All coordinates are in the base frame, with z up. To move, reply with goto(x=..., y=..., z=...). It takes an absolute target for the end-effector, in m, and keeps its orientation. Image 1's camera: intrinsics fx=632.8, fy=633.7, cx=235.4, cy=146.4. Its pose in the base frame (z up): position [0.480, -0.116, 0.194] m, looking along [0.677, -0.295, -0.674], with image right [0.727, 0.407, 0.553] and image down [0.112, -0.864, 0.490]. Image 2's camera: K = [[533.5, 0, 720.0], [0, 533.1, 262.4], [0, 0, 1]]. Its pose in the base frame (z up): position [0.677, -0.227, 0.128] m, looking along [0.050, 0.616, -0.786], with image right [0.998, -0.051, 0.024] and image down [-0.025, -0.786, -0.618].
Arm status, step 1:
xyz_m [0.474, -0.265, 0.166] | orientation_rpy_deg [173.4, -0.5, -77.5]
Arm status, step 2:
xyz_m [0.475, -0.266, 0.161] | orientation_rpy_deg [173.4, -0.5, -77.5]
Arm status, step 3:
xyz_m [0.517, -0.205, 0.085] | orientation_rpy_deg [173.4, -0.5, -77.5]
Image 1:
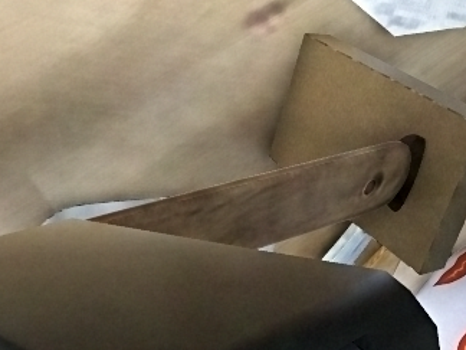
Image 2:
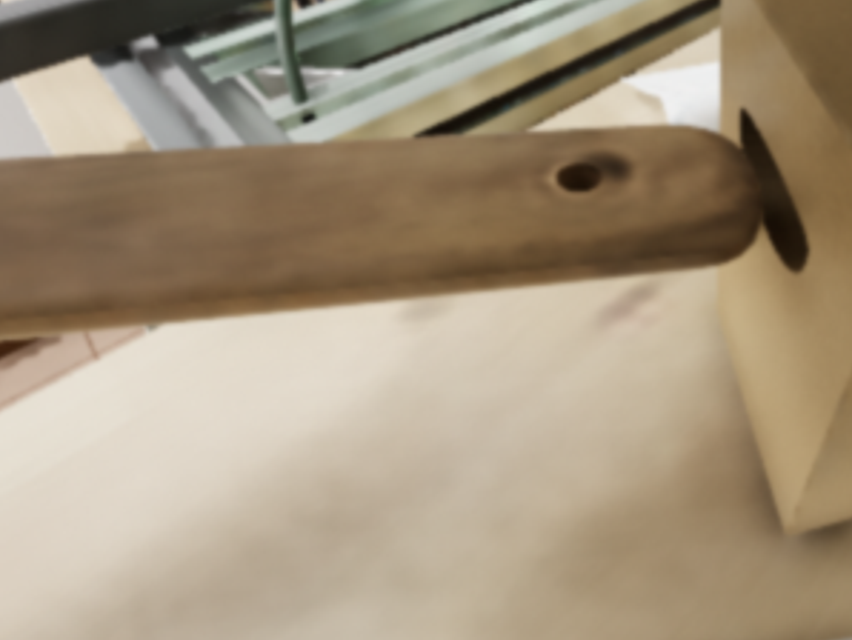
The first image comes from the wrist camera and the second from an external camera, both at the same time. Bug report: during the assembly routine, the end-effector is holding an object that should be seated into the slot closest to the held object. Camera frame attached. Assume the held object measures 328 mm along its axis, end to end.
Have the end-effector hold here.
goto(x=0.517, y=-0.205, z=0.085)
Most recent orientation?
[173.4, -0.5, -77.5]
